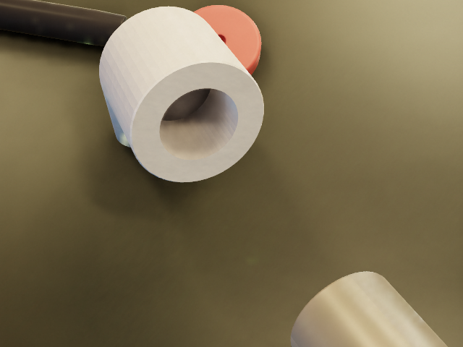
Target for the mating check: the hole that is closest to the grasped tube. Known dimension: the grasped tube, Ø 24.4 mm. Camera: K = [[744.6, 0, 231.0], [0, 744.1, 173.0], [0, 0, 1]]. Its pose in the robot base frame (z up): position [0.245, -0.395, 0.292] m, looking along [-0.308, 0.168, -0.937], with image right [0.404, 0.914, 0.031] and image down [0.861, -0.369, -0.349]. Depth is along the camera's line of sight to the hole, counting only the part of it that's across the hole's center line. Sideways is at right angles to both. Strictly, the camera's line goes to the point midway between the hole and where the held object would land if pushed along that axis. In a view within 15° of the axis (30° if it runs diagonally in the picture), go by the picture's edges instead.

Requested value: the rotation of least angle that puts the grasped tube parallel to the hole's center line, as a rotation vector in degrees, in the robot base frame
[3, -2, -5]
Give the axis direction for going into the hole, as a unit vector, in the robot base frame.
[-0.86, 0.00, -0.51]
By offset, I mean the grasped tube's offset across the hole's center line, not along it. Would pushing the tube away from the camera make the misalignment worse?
No
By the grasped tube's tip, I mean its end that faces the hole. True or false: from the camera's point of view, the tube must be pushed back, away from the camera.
True
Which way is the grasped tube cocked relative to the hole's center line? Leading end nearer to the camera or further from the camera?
nearer
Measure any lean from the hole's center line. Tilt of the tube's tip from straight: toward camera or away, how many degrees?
Toward, 3°
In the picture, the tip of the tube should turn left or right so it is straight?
right
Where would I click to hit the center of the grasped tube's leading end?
[340, 316]
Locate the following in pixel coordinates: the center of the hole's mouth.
[199, 125]
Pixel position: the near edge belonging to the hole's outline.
[180, 96]
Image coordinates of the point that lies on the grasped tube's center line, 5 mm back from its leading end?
[353, 332]
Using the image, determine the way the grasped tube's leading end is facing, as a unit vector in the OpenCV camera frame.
[-0.45, -0.55, 0.70]
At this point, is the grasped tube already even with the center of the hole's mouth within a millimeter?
no
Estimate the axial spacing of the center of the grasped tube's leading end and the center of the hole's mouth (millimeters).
104 mm
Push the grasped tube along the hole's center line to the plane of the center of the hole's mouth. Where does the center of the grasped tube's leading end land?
[183, 82]
